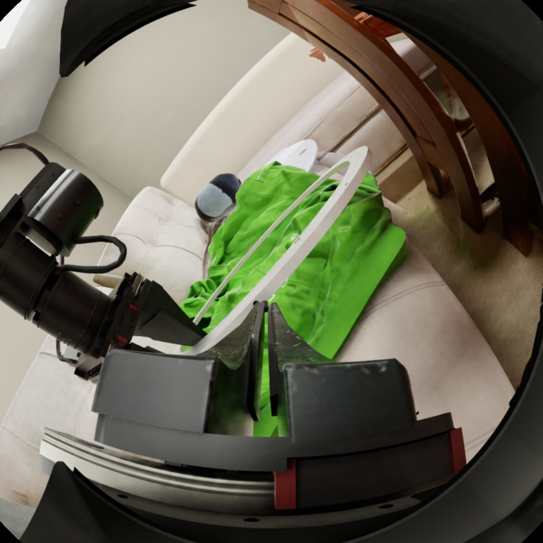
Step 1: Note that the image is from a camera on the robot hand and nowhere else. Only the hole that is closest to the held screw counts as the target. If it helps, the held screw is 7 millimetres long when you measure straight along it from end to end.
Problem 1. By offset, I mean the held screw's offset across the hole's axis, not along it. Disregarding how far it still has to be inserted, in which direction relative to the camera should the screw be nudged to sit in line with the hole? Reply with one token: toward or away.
away
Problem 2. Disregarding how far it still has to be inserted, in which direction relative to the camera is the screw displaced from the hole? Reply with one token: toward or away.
toward
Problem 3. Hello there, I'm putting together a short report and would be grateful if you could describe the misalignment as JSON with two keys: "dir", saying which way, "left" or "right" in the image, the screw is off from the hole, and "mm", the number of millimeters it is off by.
{"dir": "right", "mm": 5.1}
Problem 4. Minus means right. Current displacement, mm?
-5.1 mm
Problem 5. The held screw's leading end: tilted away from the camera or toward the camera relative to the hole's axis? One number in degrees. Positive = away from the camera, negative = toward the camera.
-16
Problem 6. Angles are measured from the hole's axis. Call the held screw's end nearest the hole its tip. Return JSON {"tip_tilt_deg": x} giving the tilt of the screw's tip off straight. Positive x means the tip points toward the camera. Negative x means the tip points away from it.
{"tip_tilt_deg": 16}
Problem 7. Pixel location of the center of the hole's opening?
[256, 303]
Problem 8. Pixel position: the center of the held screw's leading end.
[264, 303]
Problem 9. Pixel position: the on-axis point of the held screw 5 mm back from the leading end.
[264, 307]
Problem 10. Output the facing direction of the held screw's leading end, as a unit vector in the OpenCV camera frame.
[-0.05, -0.49, 0.87]
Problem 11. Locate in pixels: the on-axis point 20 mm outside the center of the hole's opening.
[255, 316]
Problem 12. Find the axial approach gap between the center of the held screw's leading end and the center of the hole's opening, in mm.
5.5 mm
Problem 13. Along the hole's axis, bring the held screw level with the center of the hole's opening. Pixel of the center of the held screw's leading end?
[264, 300]
